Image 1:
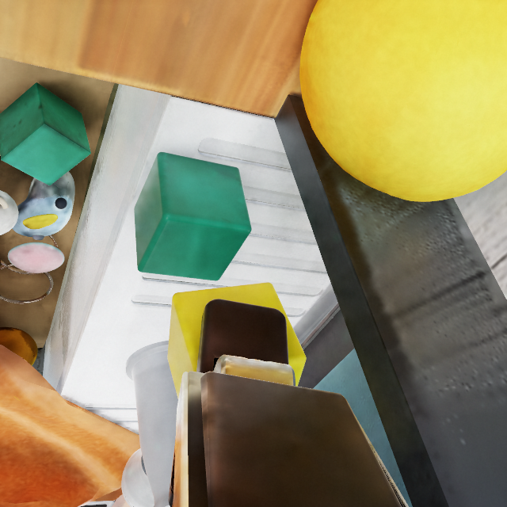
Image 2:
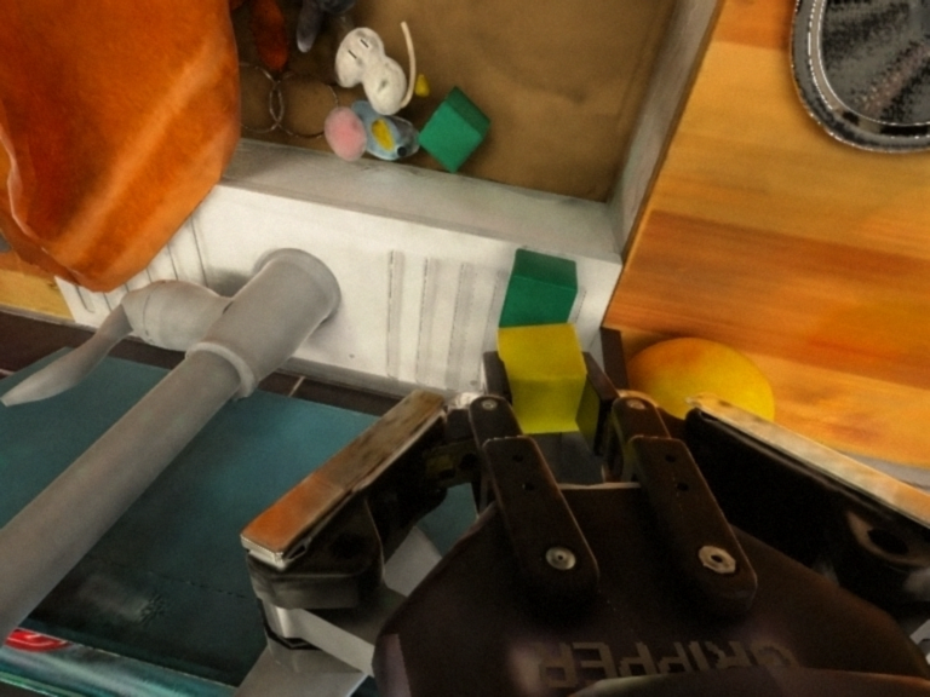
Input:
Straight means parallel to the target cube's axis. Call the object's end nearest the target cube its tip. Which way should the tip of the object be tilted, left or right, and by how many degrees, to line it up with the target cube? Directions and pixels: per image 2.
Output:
Right, 10 degrees
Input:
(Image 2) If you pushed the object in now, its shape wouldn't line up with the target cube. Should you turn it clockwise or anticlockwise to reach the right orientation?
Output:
Turn it clockwise.
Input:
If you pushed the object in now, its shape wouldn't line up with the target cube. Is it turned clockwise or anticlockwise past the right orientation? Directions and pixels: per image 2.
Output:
It's turned anticlockwise past it.
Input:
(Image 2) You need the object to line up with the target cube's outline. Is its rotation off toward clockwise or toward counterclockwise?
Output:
It's off toward counterclockwise.
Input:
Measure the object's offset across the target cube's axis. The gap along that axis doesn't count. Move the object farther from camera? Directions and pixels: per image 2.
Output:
No
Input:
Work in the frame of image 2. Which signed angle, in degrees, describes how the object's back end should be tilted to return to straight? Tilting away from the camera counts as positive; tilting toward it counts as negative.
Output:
-5°
